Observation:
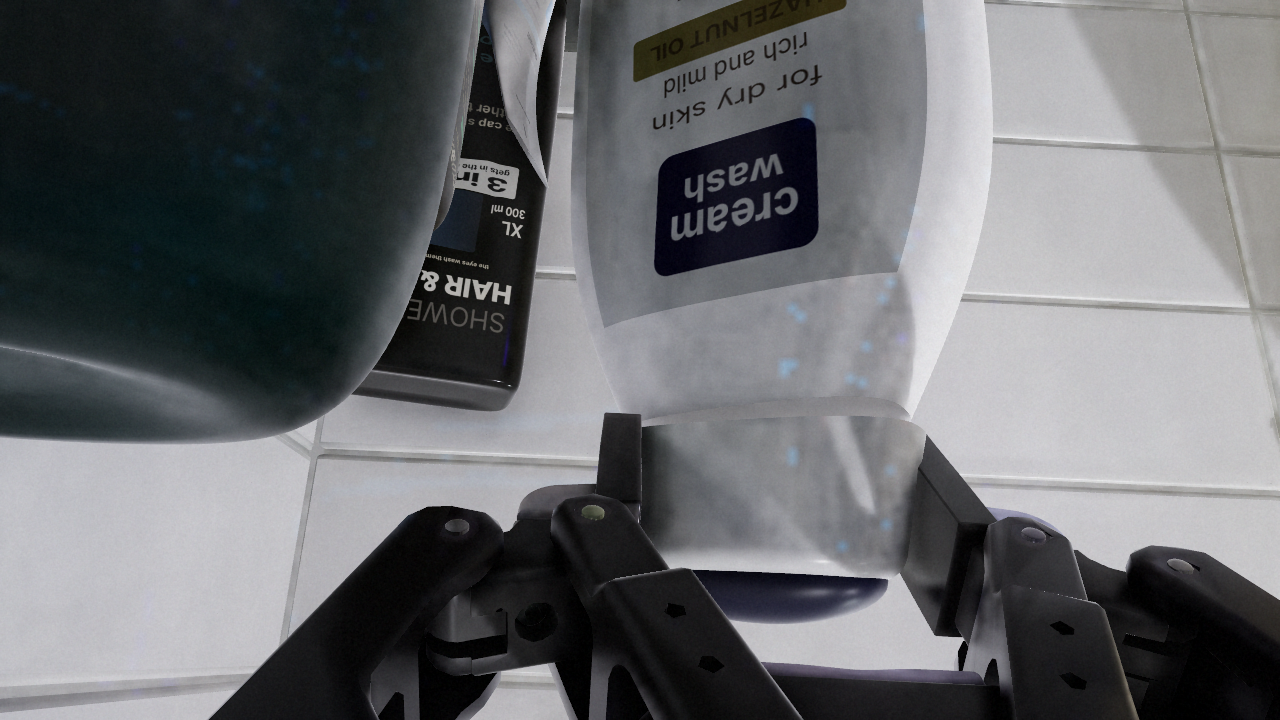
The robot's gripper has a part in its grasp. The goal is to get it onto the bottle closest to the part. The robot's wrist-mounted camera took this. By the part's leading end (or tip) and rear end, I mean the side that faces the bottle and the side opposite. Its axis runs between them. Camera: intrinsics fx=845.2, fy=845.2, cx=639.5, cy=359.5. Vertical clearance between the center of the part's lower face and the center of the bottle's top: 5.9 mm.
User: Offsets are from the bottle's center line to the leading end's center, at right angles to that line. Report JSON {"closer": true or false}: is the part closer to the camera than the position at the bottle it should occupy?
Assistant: {"closer": true}
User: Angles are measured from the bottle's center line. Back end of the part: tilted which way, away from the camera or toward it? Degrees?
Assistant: Away from the camera, 5°
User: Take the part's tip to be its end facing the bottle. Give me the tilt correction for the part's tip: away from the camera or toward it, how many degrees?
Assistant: Away from the camera, 5°
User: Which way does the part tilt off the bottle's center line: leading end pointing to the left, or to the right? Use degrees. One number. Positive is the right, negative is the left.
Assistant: 1
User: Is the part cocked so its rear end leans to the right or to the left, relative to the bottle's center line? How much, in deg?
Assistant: left, 1°
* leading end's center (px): [763, 435]
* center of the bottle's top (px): [762, 426]
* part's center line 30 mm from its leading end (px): [761, 596]
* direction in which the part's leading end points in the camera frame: [0.05, -0.97, 0.26]
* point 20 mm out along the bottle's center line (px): [764, 521]
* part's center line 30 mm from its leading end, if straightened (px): [765, 596]
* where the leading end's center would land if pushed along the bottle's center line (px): [763, 406]
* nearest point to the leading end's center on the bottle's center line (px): [763, 453]
